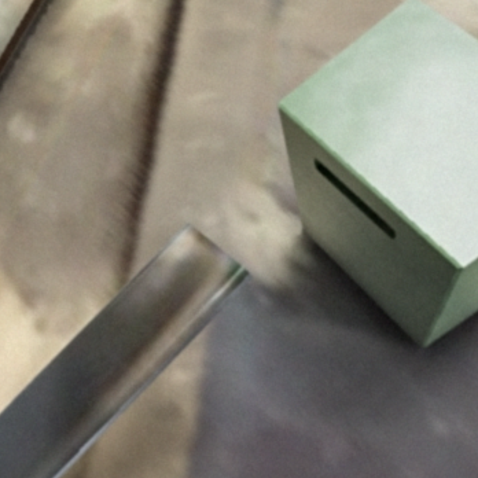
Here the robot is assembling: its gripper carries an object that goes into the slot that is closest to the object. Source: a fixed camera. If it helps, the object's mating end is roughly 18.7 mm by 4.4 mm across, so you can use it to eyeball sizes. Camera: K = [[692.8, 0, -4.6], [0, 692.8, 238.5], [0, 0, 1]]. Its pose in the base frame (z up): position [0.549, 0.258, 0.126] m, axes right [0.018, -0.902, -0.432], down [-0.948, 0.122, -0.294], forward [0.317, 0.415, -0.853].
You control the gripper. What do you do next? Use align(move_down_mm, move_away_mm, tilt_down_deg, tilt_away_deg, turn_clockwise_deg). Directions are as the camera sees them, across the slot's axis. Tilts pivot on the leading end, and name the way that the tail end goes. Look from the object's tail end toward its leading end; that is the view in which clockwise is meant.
align(7.6, 1.5, -8, -1, 20)
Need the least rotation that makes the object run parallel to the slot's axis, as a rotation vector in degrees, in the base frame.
[3, 2, -7]
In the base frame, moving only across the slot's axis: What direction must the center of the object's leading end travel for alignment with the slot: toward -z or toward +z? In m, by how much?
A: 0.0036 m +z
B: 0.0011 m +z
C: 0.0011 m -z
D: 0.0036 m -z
D
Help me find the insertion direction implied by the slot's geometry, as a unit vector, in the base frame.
[0.56, -0.83, 0.00]
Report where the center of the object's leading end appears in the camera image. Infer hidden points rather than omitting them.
[219, 248]
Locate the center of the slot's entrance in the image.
[353, 197]
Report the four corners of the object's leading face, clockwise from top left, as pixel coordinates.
[186, 220], [244, 268], [255, 278], [196, 230]
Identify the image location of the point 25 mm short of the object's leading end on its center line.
[128, 340]
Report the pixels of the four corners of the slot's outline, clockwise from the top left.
[313, 155], [396, 231], [394, 241], [315, 168]
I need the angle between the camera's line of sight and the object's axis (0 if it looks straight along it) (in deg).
87
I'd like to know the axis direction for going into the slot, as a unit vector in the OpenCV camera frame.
[0.76, -0.63, -0.17]
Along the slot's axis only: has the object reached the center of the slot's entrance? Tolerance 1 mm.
No
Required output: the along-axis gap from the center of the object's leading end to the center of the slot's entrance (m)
0.0245
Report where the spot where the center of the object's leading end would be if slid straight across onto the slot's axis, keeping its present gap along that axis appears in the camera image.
[245, 279]
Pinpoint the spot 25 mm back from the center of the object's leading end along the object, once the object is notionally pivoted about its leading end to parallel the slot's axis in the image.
[116, 327]
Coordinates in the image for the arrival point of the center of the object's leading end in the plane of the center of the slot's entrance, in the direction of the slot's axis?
[326, 165]
